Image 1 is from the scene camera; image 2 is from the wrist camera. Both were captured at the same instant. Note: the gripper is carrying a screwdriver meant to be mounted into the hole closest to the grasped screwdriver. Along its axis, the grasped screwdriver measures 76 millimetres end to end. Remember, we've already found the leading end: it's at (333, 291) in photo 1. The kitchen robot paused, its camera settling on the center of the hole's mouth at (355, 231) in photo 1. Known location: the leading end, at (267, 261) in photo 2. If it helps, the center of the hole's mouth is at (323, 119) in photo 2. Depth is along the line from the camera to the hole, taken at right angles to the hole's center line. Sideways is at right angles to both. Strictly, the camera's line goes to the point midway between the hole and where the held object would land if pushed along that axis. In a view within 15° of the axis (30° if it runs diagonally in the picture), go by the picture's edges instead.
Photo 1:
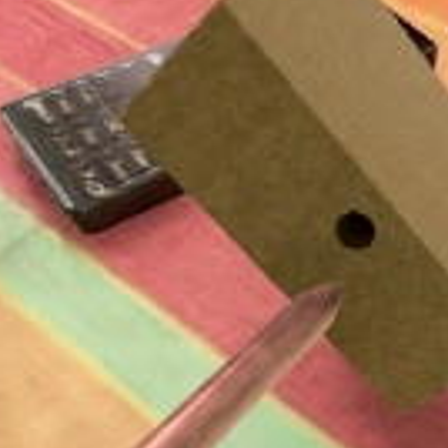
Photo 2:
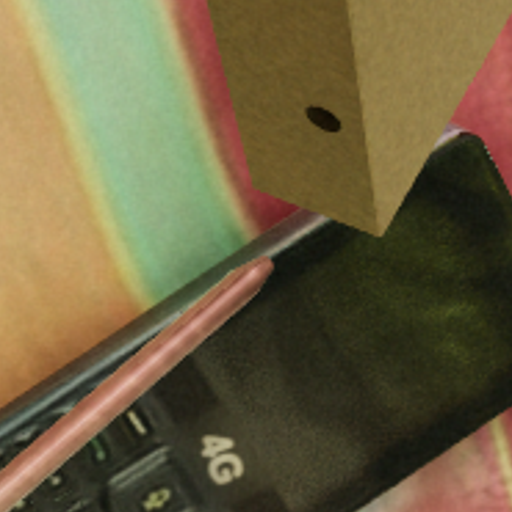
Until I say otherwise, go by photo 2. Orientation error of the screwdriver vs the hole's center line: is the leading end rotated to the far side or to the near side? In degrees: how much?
1° to the far side
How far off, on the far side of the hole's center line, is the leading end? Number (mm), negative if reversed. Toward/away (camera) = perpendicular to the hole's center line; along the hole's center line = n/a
-2
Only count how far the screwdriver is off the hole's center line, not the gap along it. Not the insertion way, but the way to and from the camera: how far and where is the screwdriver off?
2 mm too close to the camera
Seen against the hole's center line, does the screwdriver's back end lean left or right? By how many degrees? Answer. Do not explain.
17° left
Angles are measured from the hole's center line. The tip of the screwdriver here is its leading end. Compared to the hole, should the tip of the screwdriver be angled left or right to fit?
Left.
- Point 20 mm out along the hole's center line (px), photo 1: (312, 311)
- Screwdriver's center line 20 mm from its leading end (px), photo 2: (145, 368)
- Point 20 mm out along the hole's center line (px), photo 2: (244, 249)
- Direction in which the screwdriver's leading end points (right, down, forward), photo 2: [0.72, -0.63, 0.28]
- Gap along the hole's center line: 20 mm
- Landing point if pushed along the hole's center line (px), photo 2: (348, 126)
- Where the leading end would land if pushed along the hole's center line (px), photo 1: (374, 211)
